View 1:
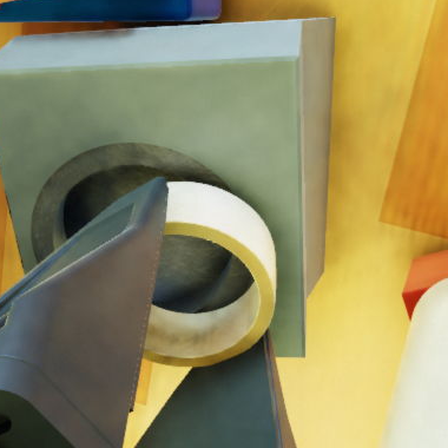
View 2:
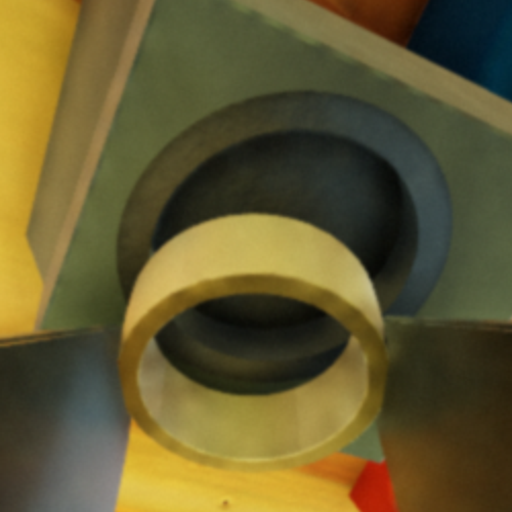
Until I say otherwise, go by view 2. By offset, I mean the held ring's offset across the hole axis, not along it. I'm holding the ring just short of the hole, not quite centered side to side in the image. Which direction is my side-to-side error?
Leftward.

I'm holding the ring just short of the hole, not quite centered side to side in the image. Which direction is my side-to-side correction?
Rightward.

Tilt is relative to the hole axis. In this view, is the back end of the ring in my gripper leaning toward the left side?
Yes

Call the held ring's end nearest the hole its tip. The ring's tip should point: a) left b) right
a

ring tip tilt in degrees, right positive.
6

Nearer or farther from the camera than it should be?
farther

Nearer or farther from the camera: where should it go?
nearer
